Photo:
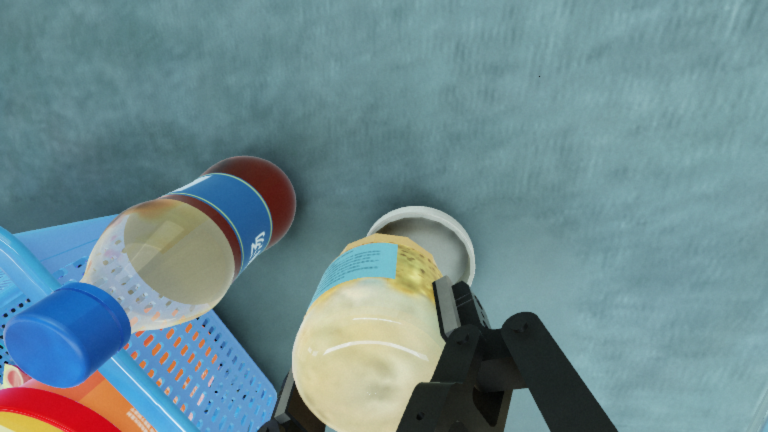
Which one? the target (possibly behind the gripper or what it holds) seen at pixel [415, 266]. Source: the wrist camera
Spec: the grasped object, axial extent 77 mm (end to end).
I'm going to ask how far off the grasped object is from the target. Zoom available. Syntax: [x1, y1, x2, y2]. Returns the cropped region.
[210, 130, 510, 430]
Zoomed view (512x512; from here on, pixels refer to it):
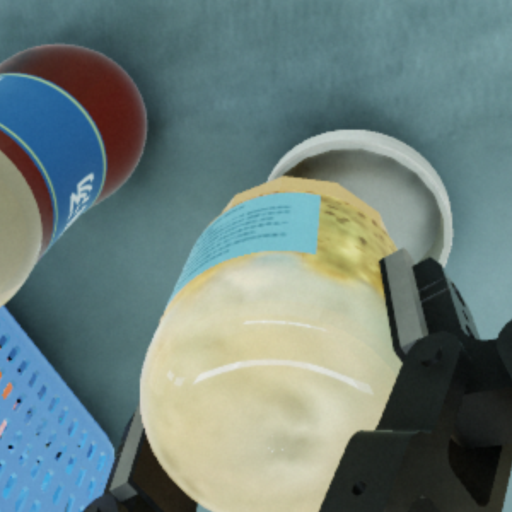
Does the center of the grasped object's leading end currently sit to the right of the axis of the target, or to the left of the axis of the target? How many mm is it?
14.5 mm left
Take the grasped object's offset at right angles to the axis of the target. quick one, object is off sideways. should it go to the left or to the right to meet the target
to the right
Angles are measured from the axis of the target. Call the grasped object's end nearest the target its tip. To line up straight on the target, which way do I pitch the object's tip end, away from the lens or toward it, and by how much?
Toward the lens, 4°
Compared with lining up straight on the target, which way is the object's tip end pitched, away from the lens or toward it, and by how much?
Away from the lens, 4°
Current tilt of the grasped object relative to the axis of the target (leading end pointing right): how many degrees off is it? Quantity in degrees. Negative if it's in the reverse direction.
-5
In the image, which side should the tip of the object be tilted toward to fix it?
Right
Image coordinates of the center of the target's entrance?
(351, 232)
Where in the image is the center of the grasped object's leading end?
(299, 267)
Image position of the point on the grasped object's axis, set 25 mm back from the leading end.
(293, 310)
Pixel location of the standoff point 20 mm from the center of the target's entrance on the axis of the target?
(346, 262)
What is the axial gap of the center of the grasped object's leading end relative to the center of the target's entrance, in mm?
26.8
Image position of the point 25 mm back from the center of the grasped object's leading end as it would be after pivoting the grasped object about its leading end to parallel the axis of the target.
(285, 314)
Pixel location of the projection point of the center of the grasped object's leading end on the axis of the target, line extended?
(344, 273)
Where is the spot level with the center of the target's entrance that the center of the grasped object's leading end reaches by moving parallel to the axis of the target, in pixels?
(310, 227)
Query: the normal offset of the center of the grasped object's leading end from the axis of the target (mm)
14.6
